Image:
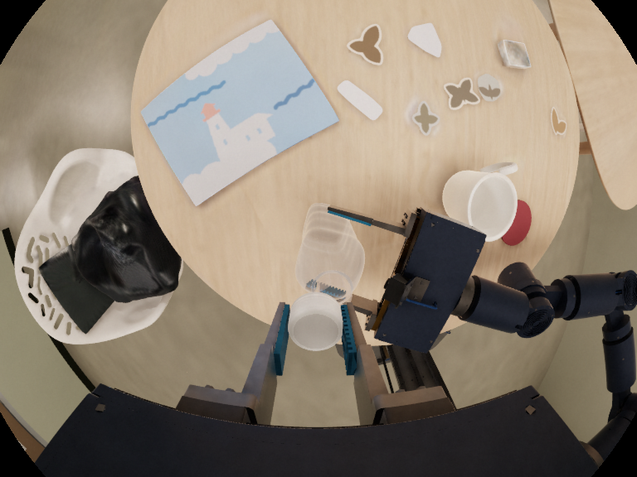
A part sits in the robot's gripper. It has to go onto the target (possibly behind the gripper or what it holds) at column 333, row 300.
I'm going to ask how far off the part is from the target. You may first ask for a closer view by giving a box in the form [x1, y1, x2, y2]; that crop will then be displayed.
[260, 250, 380, 370]
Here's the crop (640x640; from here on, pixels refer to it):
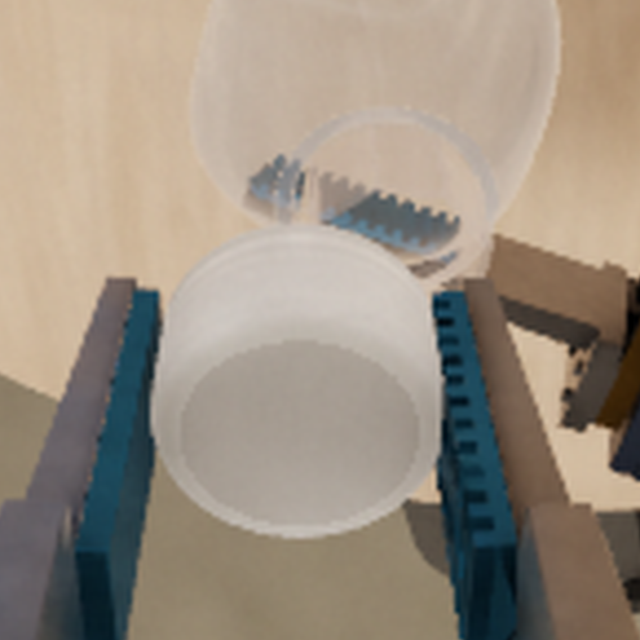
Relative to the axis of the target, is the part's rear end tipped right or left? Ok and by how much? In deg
right, 1°
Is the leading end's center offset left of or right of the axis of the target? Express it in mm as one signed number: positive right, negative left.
-13
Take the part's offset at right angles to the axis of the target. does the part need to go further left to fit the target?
no
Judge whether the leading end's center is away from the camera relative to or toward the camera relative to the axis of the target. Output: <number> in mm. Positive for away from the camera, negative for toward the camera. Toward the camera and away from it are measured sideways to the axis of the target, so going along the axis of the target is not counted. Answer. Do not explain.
-5
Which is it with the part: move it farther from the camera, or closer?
Move it farther from the camera, 5 mm.
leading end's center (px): [299, 329]
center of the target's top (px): [394, 266]
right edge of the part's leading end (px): [429, 322]
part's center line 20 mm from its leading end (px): [299, 428]
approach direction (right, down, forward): [0.00, -0.32, 0.95]
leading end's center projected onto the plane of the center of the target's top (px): [300, 238]
